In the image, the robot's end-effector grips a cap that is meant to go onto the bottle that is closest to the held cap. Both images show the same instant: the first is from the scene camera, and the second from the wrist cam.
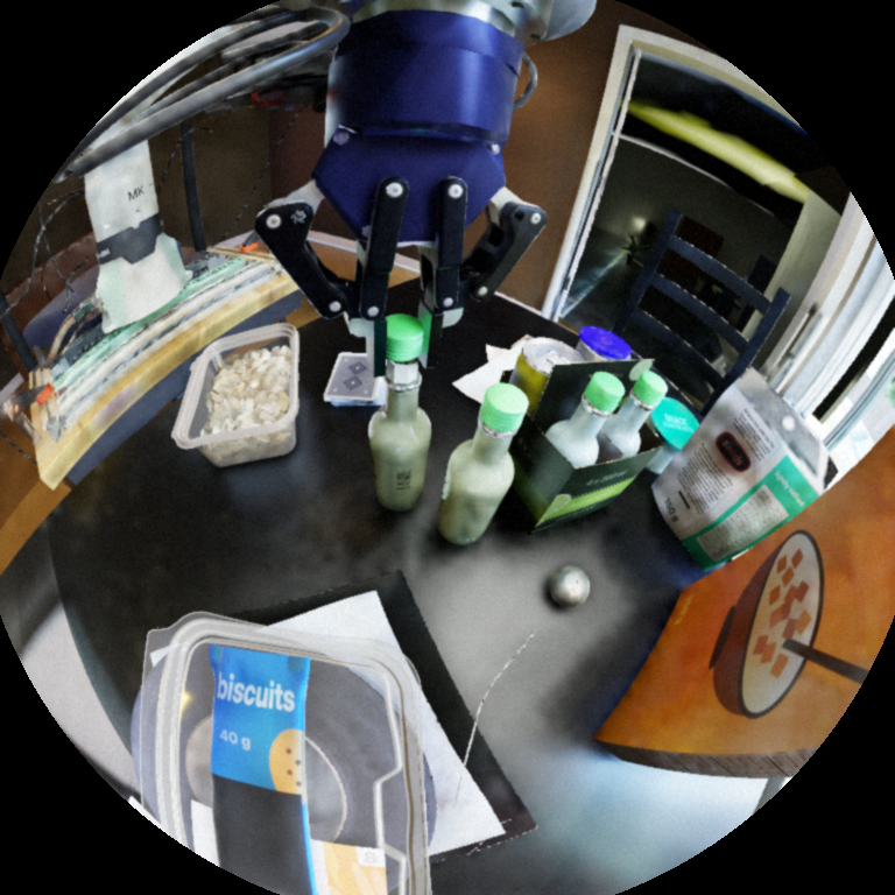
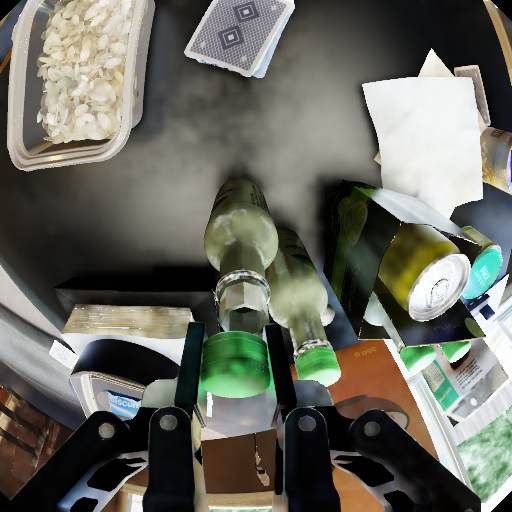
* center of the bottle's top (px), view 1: [403, 356]
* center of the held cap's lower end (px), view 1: [399, 348]
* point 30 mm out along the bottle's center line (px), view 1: [405, 313]
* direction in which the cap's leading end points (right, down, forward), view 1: [-0.16, 0.54, 0.82]
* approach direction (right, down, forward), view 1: [-0.13, 0.62, 0.78]
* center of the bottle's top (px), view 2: [244, 322]
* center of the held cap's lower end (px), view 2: [234, 347]
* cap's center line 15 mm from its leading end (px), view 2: [235, 381]
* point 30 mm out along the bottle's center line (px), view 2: [247, 387]
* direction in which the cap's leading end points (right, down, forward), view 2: [-0.06, -0.59, 0.81]
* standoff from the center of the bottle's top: 0.0094 m
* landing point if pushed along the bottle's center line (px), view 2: [234, 329]
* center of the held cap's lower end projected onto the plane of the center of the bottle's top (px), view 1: [398, 361]
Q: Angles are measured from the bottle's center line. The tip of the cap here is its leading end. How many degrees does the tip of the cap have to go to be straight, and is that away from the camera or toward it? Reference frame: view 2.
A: 5°, away from the camera
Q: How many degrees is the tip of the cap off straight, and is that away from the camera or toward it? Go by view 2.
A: 5°, toward the camera
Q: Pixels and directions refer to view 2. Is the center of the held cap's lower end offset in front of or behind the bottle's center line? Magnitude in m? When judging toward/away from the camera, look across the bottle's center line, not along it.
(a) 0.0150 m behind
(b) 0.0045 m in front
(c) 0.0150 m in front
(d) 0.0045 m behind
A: d
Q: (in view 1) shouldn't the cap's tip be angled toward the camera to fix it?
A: yes
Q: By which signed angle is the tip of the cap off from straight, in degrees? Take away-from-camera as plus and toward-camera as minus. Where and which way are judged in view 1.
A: +5°
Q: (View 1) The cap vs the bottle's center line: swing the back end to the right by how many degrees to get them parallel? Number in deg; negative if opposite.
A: -1
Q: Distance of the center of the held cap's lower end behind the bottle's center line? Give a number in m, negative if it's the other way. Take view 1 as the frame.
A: -0.0055
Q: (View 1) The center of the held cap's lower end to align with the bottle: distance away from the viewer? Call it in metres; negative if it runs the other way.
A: 0.0055
